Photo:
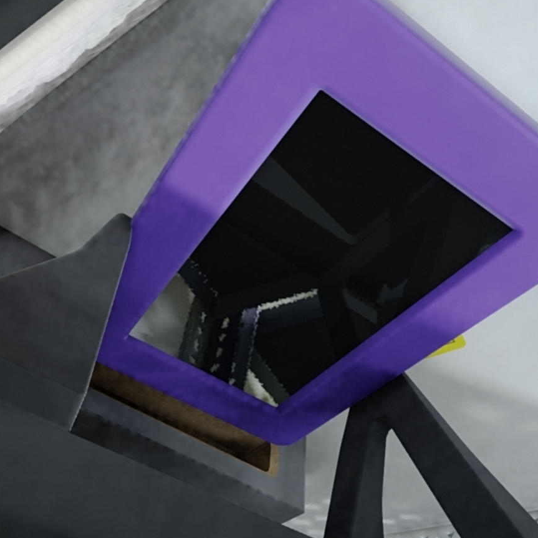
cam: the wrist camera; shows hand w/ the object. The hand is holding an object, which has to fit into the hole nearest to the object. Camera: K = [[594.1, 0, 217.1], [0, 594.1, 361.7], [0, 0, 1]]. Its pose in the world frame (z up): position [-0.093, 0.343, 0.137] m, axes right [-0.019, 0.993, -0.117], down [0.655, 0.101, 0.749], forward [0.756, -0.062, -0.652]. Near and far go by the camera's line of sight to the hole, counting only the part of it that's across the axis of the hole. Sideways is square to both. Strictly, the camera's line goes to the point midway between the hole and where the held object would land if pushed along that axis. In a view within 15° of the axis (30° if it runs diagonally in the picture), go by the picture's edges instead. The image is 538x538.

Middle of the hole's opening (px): (165, 405)
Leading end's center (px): (180, 392)
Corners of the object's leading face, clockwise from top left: (70, 328), (281, 429), (279, 449), (62, 347)
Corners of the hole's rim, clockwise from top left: (48, 328), (271, 441), (269, 473), (34, 360)
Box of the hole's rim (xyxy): [34, 328, 271, 473]
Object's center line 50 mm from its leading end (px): (285, 291)
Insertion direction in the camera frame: [-0.57, 0.49, 0.66]
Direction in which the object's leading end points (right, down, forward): [-0.52, 0.49, 0.70]
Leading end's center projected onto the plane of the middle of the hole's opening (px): (166, 404)
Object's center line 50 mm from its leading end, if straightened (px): (295, 292)

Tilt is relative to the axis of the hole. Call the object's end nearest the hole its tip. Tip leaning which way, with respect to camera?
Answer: Away from the camera.

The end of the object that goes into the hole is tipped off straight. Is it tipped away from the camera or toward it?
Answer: away

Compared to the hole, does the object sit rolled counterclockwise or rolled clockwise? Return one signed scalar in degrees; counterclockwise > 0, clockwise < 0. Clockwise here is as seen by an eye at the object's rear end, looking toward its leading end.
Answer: 0

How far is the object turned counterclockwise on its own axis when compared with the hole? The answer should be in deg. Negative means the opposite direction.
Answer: 0

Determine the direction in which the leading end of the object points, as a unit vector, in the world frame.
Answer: [0.86, -0.51, -0.03]

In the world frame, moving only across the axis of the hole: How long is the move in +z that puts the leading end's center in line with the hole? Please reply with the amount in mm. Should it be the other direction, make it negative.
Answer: 0.4

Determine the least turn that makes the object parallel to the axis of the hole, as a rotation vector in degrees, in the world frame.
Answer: [-1, -1, -3]

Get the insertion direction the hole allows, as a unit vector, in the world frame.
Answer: [0.83, -0.55, 0.00]
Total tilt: 4°
